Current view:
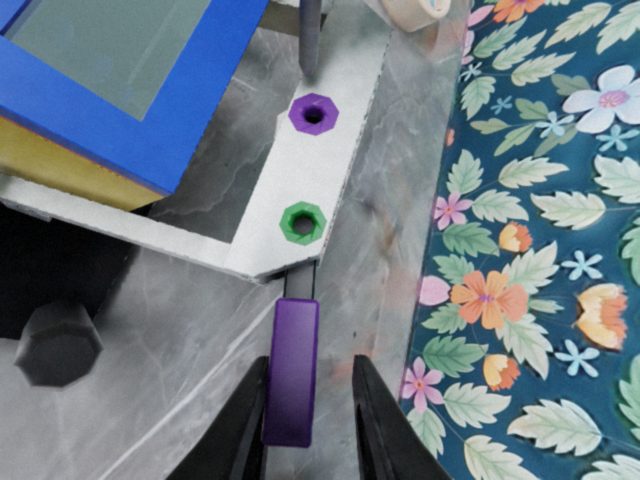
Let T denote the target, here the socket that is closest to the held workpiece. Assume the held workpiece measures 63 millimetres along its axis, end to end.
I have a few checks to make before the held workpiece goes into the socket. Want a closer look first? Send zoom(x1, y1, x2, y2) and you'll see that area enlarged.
zoom(190, 0, 380, 190)
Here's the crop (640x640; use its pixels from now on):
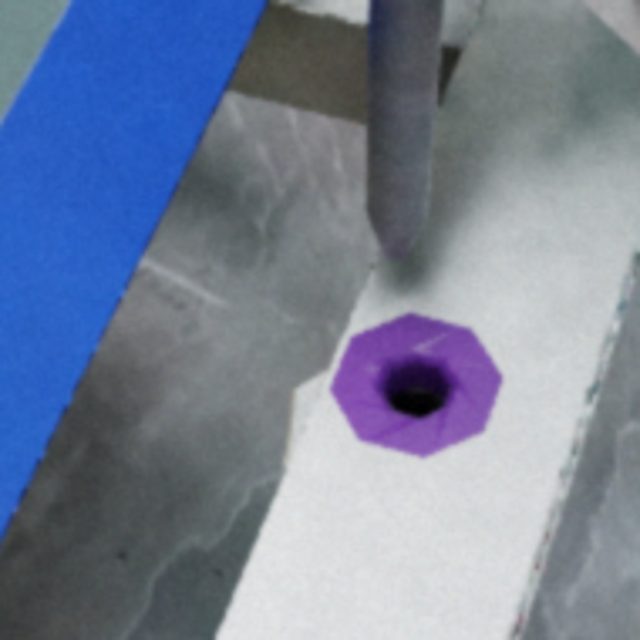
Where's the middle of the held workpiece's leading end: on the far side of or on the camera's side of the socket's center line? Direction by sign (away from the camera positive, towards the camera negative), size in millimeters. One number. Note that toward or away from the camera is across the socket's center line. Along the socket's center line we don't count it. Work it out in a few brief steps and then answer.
Leading end at [394, 253], socket at [416, 383]
Gap along the axis ≈ 7.3 mm
Pushed straight in, it lands at [396, 309]
Its miss has a component of 74.6 px away from the camera
Scale that way ≈ 7.76 px/mm
Offset = 74.6 / 7.76 = 9.6 mm
Final answer: 9.6
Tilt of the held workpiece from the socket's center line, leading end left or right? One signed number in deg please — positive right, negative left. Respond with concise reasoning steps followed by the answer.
Leading end at [394, 253]
20 mm back along its center line: [404, 41]
If it were straight, that would be at [386, 52]
The difference has a component of 18.2 px right
At about 12.23 px/mm, that's 18.2 / 12.23 = 1.5 mm
Its tail end leans asin(1.5 / 20) = 4° that way, so its leading end points left
Final answer: -4
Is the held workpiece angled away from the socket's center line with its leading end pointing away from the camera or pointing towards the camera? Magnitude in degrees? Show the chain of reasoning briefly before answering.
If it were straight, the held workpiece would be seen about 46° from end-on
It's seen about 50° from end-on
Its tail end leans 50 - 46 = 4° away from the camera, so its leading end points towards the camera
Final answer: 4 deg towards
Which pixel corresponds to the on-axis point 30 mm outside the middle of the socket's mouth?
[412, 110]
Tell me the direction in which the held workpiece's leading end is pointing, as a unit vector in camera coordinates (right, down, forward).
[-0.08, 0.35, 0.93]
